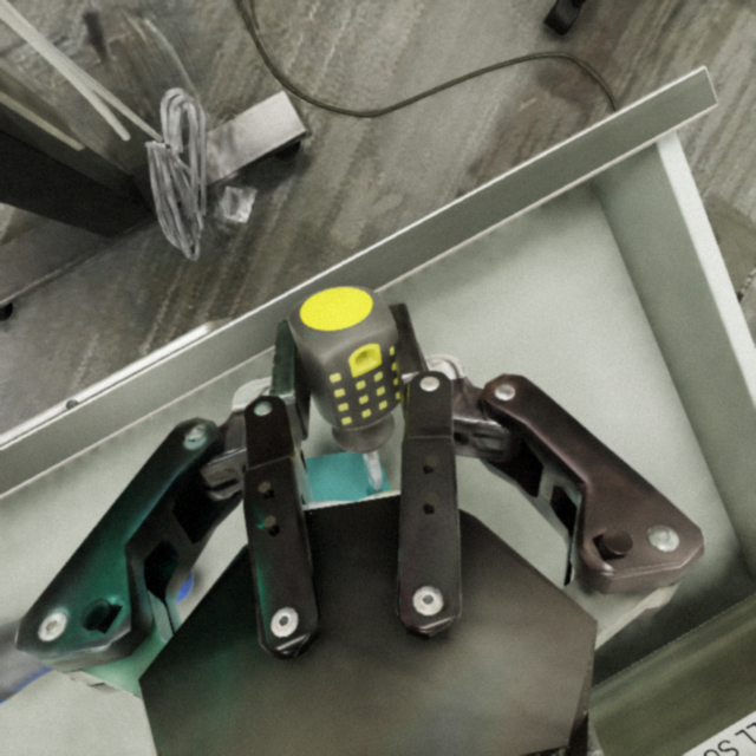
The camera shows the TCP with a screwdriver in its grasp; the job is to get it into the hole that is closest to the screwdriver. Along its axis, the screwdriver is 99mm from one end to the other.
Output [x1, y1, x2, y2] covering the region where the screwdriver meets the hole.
[310, 410, 430, 530]
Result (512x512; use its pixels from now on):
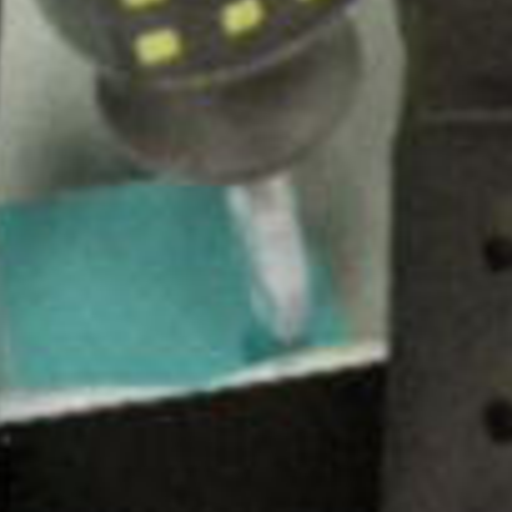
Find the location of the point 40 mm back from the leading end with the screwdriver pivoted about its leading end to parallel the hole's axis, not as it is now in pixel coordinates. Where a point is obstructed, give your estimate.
(323, 70)
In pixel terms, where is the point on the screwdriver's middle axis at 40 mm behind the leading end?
(233, 85)
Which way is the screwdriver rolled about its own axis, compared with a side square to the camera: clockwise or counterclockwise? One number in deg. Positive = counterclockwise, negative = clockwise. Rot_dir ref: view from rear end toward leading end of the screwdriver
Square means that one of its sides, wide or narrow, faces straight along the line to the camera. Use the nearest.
+29
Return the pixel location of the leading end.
(289, 334)
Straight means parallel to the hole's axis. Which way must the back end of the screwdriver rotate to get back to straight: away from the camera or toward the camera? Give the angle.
Away from the camera, 4°
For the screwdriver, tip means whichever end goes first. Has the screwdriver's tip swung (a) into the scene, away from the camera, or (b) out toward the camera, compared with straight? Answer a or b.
a
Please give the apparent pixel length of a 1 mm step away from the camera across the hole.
8.1
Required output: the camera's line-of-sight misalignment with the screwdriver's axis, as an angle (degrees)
34°
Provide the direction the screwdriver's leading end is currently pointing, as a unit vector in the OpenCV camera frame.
[0.13, 0.71, 0.69]
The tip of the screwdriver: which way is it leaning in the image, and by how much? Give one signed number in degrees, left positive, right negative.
-11°
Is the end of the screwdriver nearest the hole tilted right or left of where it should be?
right
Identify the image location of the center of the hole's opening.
(280, 352)
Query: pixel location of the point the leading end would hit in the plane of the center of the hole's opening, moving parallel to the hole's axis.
(287, 351)
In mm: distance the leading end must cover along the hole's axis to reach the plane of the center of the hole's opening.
3 mm
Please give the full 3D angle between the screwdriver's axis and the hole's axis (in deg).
12°
